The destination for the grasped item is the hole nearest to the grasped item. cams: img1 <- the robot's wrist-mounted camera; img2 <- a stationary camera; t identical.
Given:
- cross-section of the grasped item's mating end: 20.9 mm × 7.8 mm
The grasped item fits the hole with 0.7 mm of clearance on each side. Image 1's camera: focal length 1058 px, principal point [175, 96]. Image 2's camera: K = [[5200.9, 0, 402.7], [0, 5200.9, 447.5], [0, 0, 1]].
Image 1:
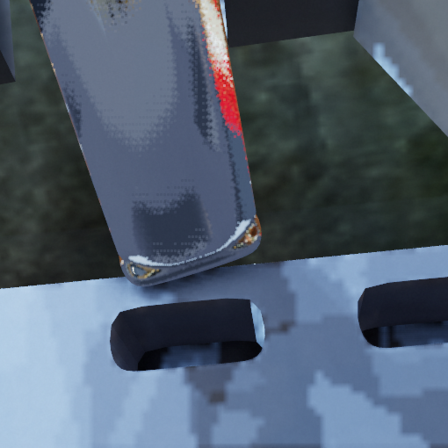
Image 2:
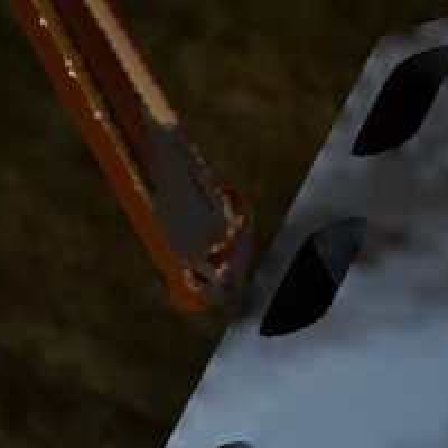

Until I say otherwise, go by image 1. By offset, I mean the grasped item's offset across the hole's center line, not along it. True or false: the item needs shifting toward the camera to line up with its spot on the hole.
True

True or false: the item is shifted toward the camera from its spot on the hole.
False

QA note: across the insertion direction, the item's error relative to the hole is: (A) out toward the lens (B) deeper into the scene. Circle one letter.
B

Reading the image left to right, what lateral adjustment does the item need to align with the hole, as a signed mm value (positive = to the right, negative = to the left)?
-4.9 mm

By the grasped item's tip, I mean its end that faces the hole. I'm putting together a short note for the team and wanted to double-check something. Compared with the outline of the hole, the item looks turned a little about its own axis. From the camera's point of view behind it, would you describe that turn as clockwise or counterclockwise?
Counterclockwise

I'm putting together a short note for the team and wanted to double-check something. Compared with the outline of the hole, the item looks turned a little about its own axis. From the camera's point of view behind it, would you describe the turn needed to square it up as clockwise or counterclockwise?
Clockwise
